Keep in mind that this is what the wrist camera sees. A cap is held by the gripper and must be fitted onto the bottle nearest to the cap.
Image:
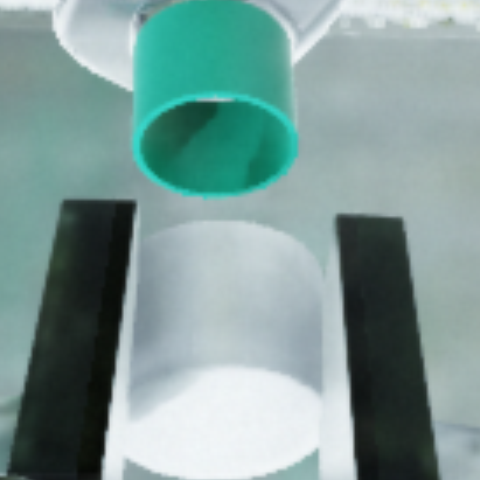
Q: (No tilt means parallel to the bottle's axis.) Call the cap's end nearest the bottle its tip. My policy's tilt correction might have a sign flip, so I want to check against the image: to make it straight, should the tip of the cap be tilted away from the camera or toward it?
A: The tip should be tilted toward the camera.
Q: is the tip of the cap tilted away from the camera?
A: yes
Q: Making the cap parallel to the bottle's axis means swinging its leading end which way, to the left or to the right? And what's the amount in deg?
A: 0°
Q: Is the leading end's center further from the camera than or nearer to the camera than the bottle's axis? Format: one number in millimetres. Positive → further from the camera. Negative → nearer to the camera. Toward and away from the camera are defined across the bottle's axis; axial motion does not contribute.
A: -2.9
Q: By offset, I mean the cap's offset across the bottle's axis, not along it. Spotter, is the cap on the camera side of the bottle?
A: Yes
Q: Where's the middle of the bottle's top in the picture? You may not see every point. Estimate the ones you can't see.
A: [216, 148]
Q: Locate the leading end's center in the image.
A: [218, 286]
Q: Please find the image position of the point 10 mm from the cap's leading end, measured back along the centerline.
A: [219, 362]
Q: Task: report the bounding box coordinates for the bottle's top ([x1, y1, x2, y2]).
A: [133, 93, 298, 197]
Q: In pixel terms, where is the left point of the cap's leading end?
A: [110, 289]
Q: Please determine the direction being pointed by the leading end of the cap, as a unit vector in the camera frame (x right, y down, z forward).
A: [-0.08, -0.78, 0.62]
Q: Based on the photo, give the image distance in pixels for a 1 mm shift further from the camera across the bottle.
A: 5.2
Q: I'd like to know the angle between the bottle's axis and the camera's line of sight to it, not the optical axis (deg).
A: 51
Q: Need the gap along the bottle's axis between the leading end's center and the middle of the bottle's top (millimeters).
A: 22.0
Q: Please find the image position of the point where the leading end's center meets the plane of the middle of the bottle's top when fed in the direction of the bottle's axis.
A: [212, 132]
